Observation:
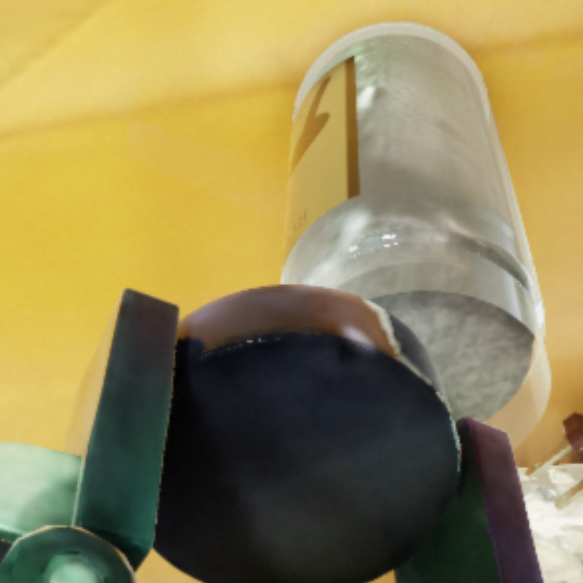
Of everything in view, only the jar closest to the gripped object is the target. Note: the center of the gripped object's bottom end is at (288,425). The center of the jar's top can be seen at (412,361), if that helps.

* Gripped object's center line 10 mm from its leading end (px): (290,470)
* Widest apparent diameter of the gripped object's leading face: 317 px
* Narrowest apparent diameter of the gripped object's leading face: 257 px
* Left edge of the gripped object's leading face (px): (130,436)
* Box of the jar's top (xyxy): [294, 262, 534, 443]
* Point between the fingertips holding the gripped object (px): (297,404)
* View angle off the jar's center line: 41 degrees
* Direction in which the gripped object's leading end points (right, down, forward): [-0.05, -0.60, 0.80]
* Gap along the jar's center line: 16.1 mm
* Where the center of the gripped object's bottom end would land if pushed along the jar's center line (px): (292,351)

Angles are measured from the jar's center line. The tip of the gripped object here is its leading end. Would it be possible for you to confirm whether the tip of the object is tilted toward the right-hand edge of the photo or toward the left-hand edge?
It is tilted toward the left-hand edge.

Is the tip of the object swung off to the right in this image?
No.

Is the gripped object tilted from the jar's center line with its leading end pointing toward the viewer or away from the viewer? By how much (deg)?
Away, 9 degrees

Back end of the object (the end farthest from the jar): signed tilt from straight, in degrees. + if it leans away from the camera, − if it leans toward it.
-9°

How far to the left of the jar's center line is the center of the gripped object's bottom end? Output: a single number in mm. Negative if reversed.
+18.5

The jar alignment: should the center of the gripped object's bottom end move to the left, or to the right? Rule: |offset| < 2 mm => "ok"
Right

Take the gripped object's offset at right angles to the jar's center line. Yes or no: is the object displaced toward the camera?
Yes

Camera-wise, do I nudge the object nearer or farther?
farther
